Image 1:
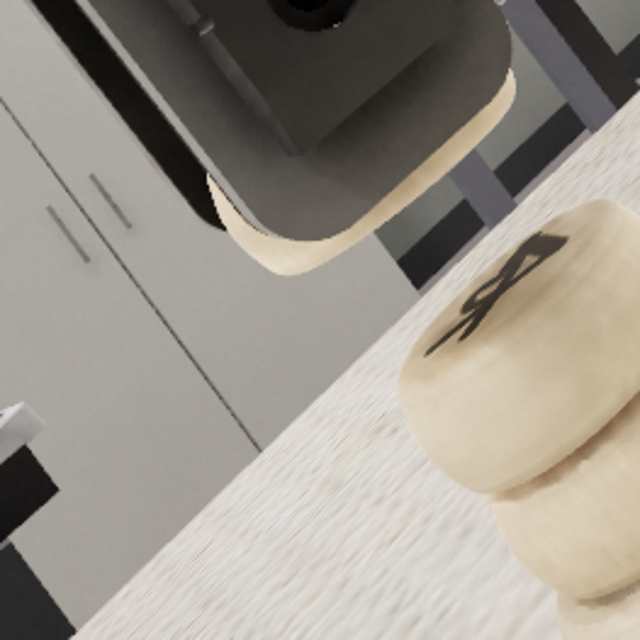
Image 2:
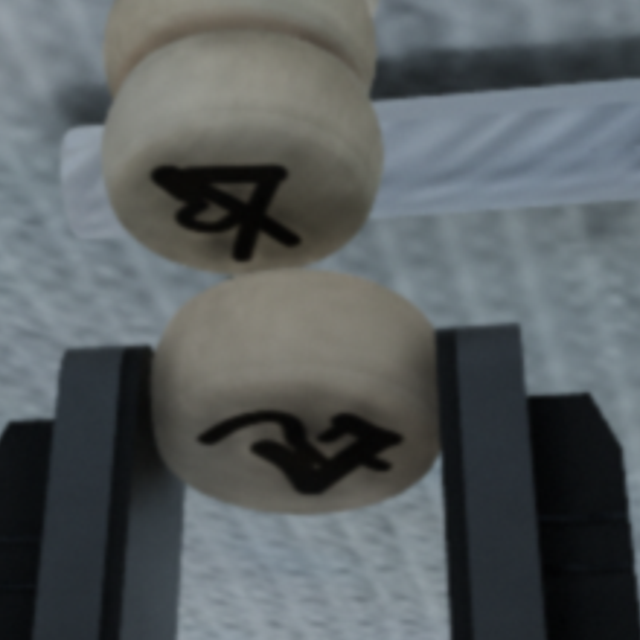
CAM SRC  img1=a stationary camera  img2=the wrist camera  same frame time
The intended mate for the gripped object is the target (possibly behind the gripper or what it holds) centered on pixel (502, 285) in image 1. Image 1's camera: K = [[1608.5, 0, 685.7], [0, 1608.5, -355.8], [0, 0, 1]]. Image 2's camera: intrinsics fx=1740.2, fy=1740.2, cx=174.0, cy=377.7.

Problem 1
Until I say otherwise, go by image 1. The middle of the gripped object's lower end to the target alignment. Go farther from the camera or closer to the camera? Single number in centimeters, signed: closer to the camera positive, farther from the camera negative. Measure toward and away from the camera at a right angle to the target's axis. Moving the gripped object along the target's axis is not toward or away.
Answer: -0.58
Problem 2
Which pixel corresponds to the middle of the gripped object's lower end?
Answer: [405, 183]
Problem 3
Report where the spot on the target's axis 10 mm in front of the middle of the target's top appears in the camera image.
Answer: [431, 190]
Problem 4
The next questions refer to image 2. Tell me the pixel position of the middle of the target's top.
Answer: [239, 208]
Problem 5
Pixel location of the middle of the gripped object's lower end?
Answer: [299, 341]
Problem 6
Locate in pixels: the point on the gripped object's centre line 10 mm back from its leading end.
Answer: [297, 442]
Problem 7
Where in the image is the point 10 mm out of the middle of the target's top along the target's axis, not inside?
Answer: [234, 302]
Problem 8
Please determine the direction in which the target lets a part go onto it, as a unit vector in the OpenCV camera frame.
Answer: [0.06, -0.86, 0.51]
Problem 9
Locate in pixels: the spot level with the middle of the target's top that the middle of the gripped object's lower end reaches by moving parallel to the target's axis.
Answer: [303, 221]
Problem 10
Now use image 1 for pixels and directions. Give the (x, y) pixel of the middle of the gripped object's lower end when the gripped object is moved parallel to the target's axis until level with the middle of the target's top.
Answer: [498, 309]
